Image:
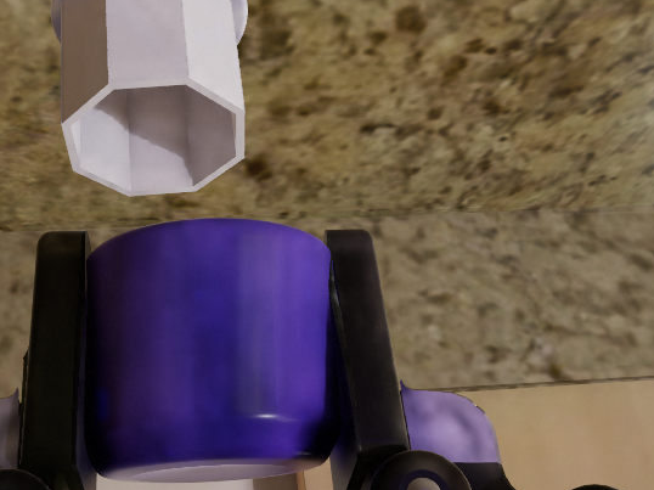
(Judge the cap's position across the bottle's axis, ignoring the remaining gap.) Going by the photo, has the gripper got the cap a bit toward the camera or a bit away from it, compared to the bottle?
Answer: A bit toward the camera, 4.3 mm.

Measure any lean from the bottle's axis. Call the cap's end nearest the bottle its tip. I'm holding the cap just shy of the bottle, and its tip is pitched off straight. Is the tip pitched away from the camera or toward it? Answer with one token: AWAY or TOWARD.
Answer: TOWARD

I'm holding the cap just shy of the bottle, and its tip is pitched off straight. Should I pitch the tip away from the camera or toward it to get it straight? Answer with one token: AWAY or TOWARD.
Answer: AWAY

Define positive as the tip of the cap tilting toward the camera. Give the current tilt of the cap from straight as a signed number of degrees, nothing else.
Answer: 13

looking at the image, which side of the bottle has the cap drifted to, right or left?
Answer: right

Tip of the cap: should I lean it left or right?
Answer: Left.
